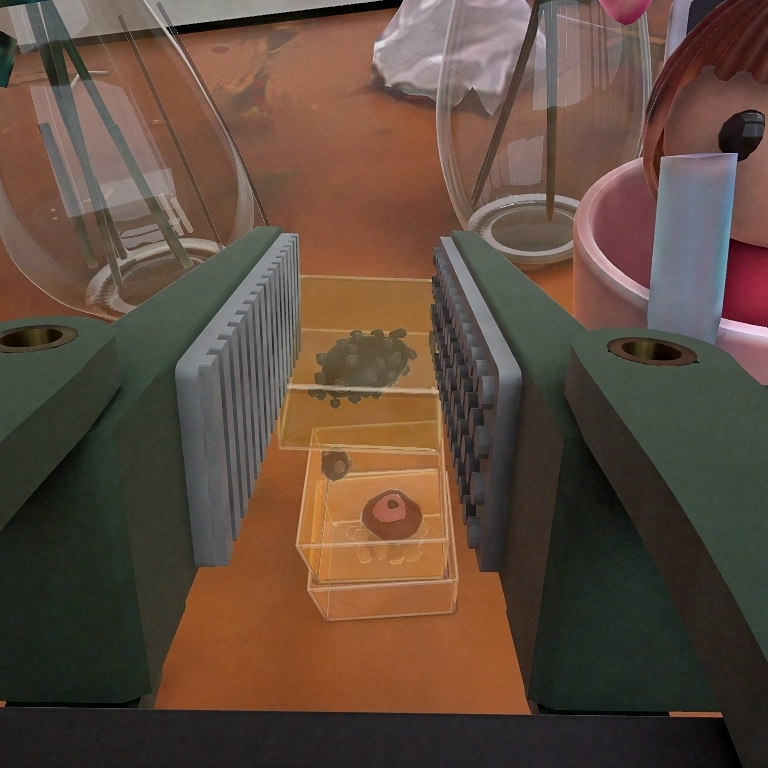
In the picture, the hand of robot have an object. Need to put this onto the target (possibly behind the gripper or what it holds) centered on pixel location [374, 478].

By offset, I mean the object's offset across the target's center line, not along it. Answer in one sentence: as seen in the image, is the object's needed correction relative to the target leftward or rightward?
Its needed correction is leftward.

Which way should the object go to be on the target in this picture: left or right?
left

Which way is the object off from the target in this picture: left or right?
right

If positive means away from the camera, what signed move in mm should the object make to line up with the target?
-6.7 mm

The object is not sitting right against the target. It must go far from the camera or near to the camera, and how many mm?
Near to the camera, by 6.7 mm.

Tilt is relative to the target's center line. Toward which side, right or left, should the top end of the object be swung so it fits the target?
left

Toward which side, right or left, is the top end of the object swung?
right

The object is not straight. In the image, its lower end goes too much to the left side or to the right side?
left

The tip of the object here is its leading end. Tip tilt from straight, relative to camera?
6° away from the camera.

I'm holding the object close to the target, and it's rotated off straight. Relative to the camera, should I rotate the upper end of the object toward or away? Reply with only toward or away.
away
